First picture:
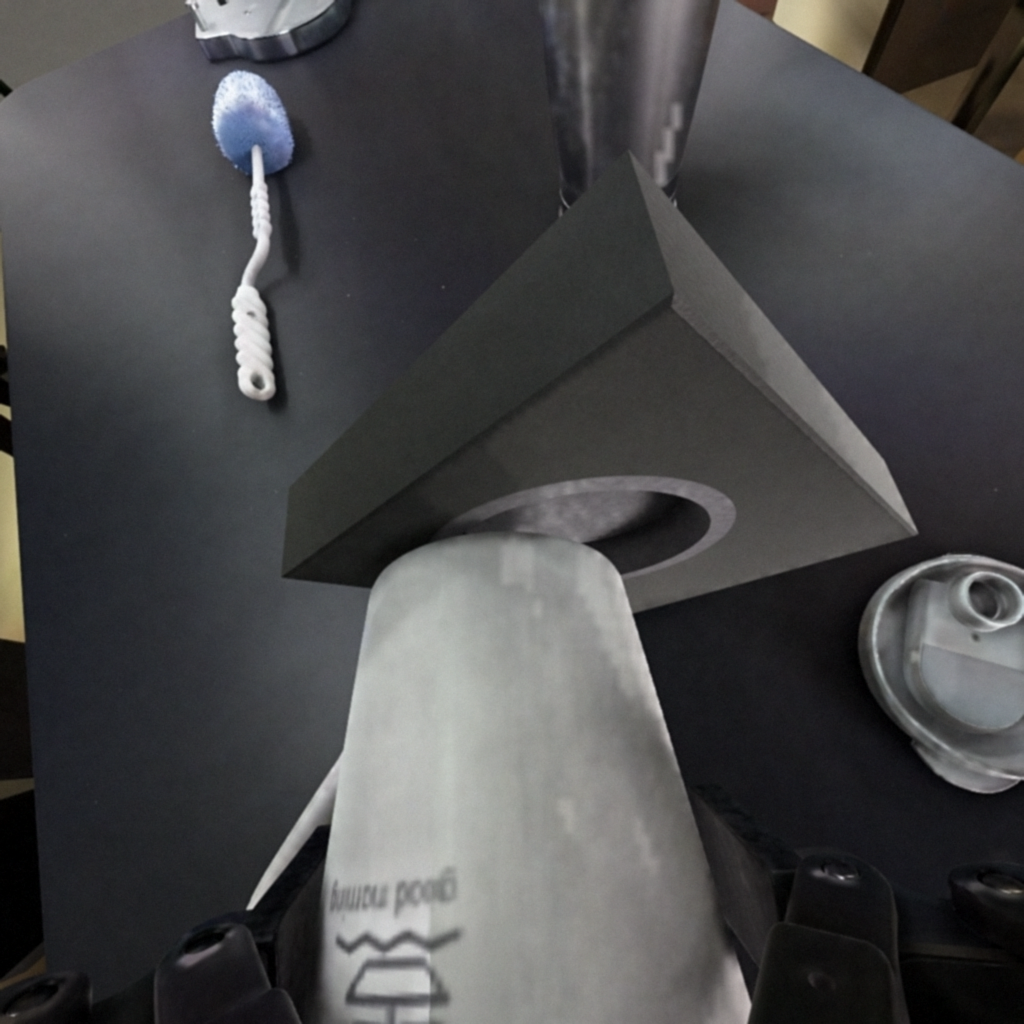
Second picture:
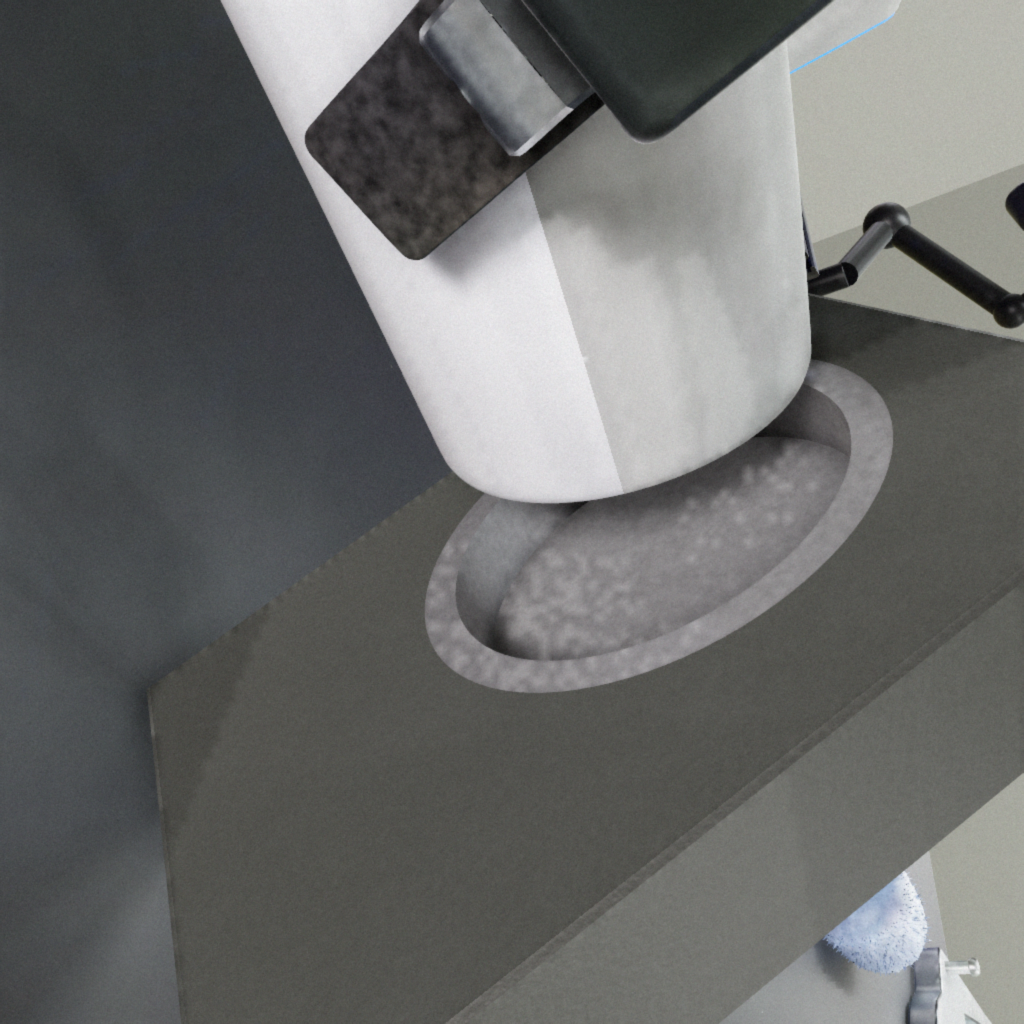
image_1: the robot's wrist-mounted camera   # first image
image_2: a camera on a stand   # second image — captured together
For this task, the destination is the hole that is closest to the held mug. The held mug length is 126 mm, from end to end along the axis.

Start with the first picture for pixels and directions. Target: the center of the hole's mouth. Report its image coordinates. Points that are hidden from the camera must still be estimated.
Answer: x=578, y=548
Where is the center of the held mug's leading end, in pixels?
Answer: x=498, y=594
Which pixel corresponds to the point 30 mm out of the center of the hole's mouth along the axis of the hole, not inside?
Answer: x=596, y=655
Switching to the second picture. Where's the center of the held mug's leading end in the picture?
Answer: x=620, y=393
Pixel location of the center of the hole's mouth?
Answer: x=639, y=504
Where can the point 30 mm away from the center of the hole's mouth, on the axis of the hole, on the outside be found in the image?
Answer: x=563, y=366
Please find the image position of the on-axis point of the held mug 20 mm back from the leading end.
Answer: x=593, y=301
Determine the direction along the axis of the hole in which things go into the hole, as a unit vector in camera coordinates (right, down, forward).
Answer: [0.47, 0.75, 0.47]
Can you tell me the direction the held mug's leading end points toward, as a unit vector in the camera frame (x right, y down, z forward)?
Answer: [0.30, 0.77, 0.56]
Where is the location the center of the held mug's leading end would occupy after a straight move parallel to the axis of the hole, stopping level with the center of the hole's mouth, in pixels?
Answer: x=640, y=431
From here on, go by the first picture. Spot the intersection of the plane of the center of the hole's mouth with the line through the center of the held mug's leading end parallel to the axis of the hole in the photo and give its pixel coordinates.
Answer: x=495, y=564
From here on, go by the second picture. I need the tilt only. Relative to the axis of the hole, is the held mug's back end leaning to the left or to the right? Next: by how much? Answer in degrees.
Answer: 10° right
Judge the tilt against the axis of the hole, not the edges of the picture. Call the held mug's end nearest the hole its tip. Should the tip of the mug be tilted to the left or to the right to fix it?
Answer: The tip should be tilted to the right.
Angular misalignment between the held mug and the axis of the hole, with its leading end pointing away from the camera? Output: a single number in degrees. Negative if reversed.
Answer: 5
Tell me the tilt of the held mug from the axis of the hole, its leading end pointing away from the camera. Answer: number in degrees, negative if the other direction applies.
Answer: 5
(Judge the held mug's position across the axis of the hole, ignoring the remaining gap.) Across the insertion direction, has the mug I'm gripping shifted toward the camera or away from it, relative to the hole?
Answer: It has shifted away from the camera.
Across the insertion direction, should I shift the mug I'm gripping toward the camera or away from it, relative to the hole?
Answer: I should shift it toward the camera.
